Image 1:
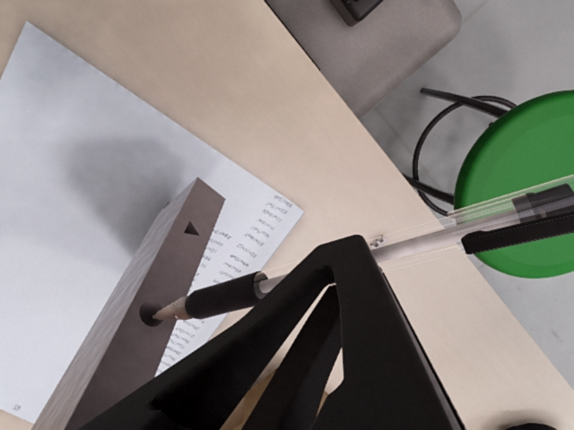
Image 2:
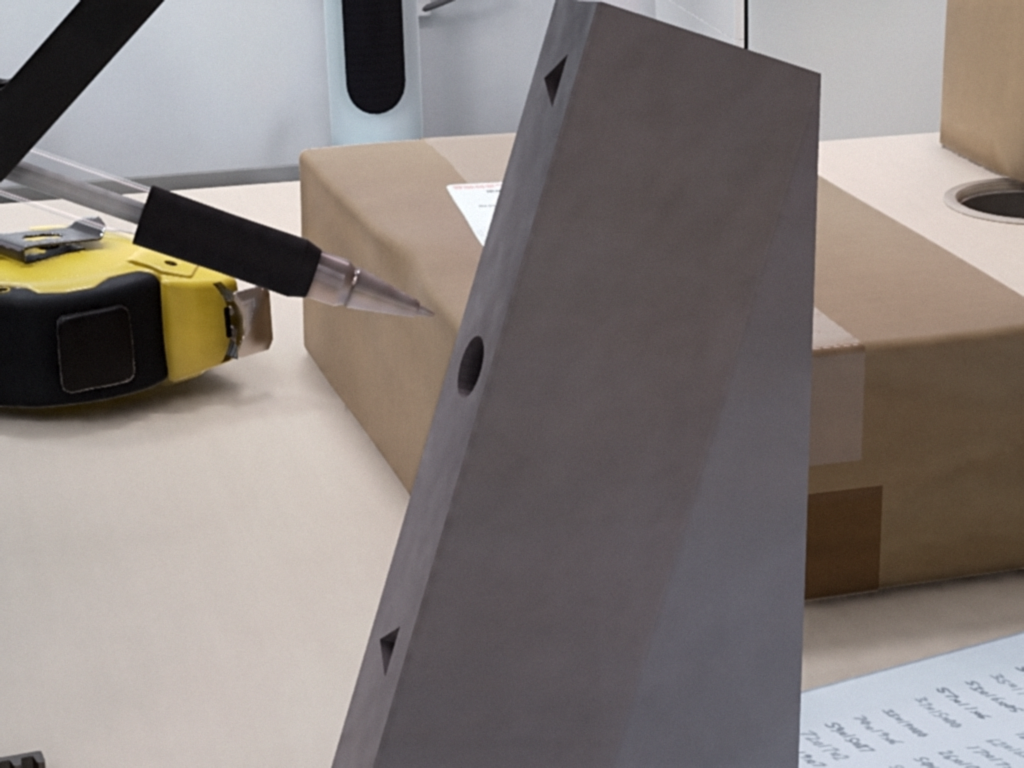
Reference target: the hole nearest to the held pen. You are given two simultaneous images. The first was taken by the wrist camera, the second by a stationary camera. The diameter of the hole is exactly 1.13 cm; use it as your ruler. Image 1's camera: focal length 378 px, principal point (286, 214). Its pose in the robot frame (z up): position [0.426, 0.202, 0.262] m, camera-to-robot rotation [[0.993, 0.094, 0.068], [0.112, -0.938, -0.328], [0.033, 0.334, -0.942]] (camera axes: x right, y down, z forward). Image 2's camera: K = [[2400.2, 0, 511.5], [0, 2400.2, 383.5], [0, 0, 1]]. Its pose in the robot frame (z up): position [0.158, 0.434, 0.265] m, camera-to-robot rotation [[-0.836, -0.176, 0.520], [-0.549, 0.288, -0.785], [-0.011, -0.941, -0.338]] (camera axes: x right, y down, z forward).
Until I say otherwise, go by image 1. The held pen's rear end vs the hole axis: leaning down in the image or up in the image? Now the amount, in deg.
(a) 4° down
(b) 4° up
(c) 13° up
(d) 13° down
d

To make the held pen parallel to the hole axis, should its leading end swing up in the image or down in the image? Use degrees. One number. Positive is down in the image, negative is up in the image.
13

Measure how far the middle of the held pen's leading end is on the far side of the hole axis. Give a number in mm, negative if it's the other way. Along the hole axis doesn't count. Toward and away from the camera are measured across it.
-8

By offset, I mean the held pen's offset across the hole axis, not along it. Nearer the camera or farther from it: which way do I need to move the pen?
Farther from it.

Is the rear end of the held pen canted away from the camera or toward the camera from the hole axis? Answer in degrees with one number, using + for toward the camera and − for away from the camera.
-3

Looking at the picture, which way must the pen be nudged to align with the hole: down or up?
Up
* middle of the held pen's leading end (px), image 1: (153, 317)
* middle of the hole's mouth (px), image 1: (152, 313)
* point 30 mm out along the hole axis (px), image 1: (193, 285)
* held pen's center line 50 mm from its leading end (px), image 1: (255, 289)
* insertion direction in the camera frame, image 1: [-0.70, 0.49, 0.52]
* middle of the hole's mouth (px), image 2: (470, 366)
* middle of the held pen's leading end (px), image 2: (434, 315)
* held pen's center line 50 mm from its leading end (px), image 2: (158, 219)
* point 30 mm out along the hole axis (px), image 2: (311, 325)
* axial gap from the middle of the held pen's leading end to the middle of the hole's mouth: 10 mm
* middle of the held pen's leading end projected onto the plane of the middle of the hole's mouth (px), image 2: (486, 329)
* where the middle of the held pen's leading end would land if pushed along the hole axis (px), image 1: (140, 325)
